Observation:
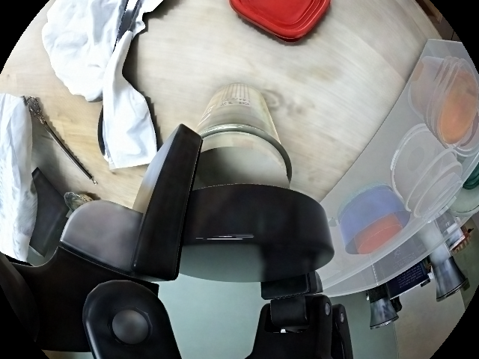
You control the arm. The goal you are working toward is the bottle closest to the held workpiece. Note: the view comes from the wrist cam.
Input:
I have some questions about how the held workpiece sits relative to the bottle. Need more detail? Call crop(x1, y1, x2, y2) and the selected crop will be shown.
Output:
crop(100, 69, 390, 359)
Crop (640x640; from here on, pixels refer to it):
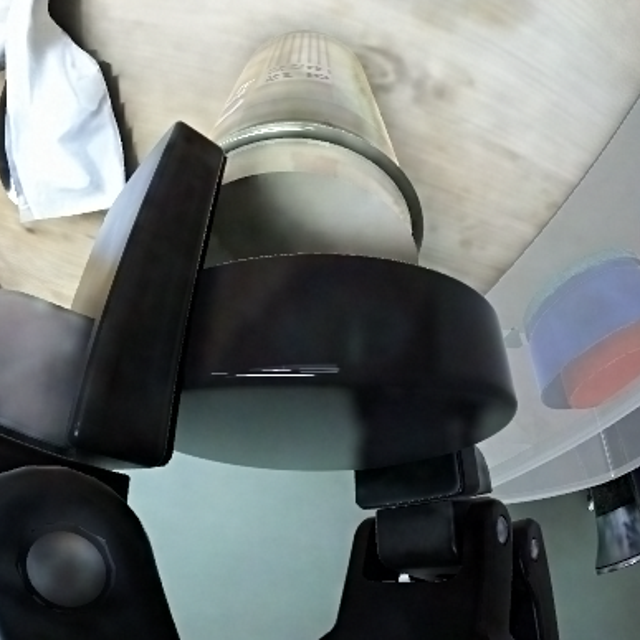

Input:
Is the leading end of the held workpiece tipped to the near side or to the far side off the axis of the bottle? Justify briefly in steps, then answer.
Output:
Leading end at (316, 366)
10 mm back along its center line: (315, 436)
If it were straight, that would be at (315, 433)
The difference has a component of 3.9 px to the far side
At about 2.77 px/mm, that's 3.9 / 2.77 = 1.4 mm
Its back end leans asin(1.4 / 10) = 8° that way, so its leading end points to the near side
So: Near side

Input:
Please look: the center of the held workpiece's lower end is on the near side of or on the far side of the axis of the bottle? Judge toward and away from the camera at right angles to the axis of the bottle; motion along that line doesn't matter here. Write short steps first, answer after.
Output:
Leading end at (316, 366), bottle at (292, 280)
Gap along the axis ≈ 19.8 mm
Pushed straight on, it lands at (315, 264)
Its miss has a component of 16.5 px to the near side
Scale that way ≈ 4.01 px/mm
Offset = 16.5 / 4.01 = 4.1 mm
So: Near side

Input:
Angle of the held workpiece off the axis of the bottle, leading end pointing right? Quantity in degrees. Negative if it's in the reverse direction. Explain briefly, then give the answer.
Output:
Leading end at (316, 366)
10 mm back along its center line: (315, 436)
If it were straight, that would be at (315, 433)
The difference has a component of 0.5 px right
At about 8.02 px/mm, that's 0.5 / 8.02 = 0.1 mm
Its back end leans asin(0.1 / 10) = 1° that way, so its leading end points left
So: -1

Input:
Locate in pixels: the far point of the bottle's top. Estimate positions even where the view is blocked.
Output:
(292, 350)

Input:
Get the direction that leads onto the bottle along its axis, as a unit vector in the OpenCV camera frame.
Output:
[0.01, -0.66, 0.75]

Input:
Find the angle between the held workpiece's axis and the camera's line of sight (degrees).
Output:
67 degrees

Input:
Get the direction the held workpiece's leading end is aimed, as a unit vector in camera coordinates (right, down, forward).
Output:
[0.01, -0.76, 0.65]

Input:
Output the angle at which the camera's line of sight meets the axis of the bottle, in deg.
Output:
47 degrees
